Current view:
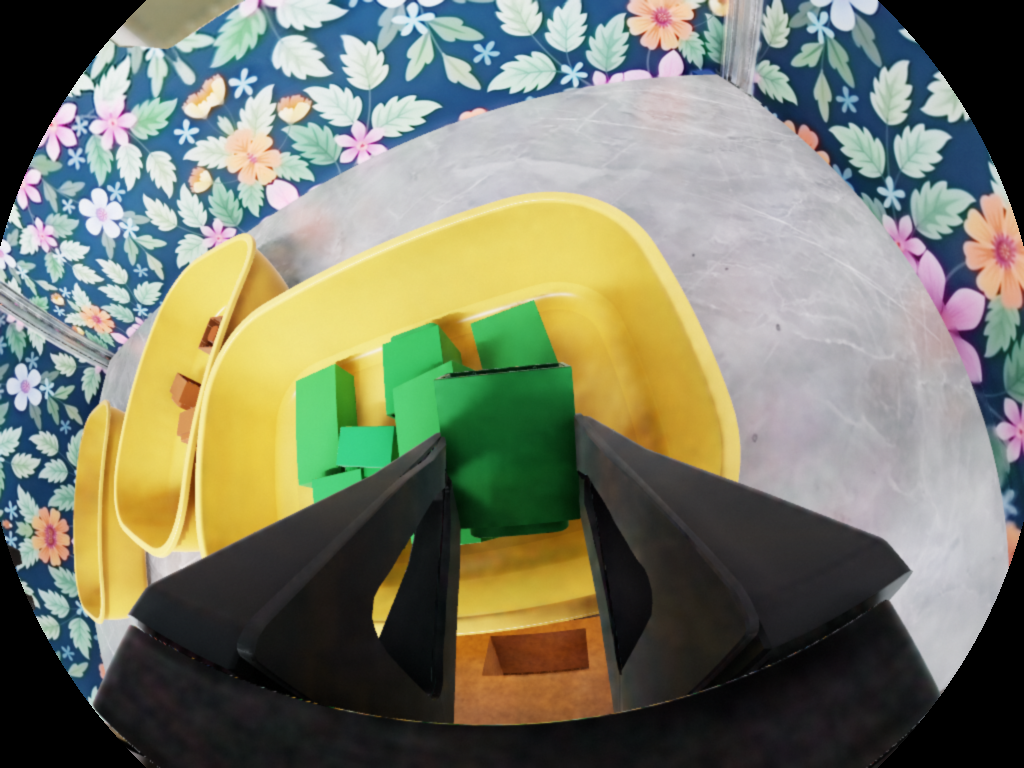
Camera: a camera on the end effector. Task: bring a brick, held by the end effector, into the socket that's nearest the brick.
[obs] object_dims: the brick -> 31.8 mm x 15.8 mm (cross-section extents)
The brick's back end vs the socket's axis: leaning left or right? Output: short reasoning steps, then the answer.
Leading end at (519, 526)
30 mm back along its center line: (508, 421)
If it were straight, that would be at (497, 423)
The difference has a component of 10.6 px right
At about 3.98 px/mm, that's 10.6 / 3.98 = 2.7 mm
Its back end leans asin(2.7 / 30) = 5° that way, so its leading end points left
=> right
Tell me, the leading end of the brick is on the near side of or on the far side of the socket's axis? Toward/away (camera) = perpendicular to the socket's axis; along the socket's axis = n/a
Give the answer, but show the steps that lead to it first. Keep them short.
Leading end at (519, 526), socket at (535, 652)
Gap along the axis ≈ 57.2 mm
Pushed straight in, it lands at (548, 656)
Its miss has a component of 6.3 px to the near side
Scale that way ≈ 1.98 px/mm
Offset = 6.3 / 1.98 = 3.2 mm
=> near side
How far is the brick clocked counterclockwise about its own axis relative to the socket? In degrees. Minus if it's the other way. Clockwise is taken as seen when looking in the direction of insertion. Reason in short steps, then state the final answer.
Across its leading end, its midline runs from (471, 529) to (567, 521)
Matched to the socket, that would run from (471, 527) to (568, 523)
So it's rolled about 5° counterclockwise
=> 5
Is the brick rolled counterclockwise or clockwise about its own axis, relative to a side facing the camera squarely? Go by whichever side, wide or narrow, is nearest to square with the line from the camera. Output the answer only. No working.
clockwise
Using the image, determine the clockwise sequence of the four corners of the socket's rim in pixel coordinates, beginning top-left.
(489, 636), (585, 627), (589, 668), (481, 675)
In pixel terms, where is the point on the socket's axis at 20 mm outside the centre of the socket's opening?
(526, 616)
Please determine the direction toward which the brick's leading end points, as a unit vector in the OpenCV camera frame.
[0.10, 0.99, 0.12]
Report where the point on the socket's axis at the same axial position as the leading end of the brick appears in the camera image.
(504, 524)
